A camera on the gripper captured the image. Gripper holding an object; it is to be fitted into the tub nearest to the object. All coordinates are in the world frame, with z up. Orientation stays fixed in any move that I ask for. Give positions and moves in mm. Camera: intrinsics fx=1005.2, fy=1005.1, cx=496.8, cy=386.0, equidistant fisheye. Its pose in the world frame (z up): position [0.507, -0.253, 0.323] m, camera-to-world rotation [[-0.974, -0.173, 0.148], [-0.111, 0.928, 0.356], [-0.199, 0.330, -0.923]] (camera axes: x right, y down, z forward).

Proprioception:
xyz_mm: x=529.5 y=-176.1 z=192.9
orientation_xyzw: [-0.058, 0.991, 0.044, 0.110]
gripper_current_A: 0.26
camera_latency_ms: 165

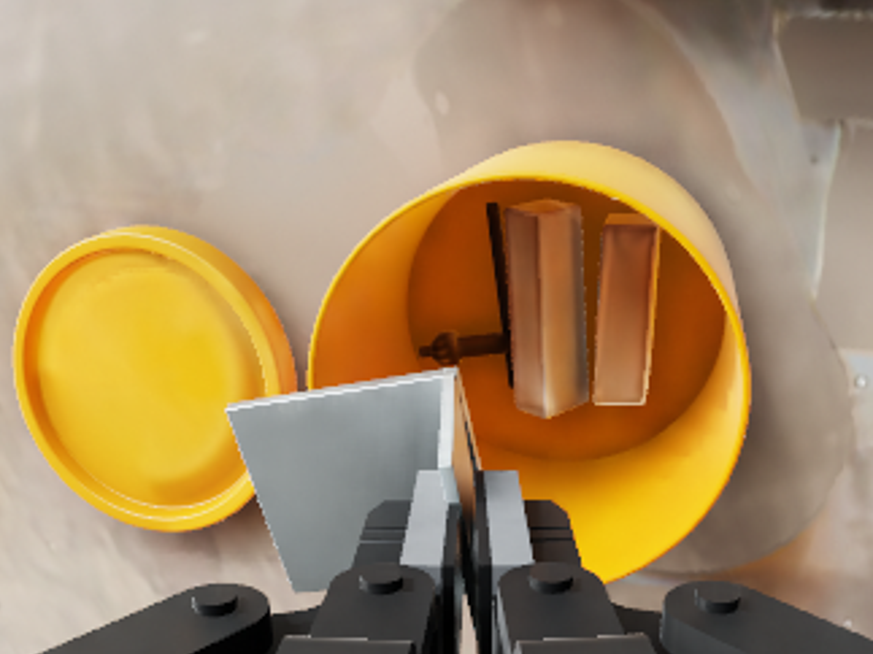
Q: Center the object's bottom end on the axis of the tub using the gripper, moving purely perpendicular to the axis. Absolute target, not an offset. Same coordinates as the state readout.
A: x=515.0 y=-165.9 z=192.9
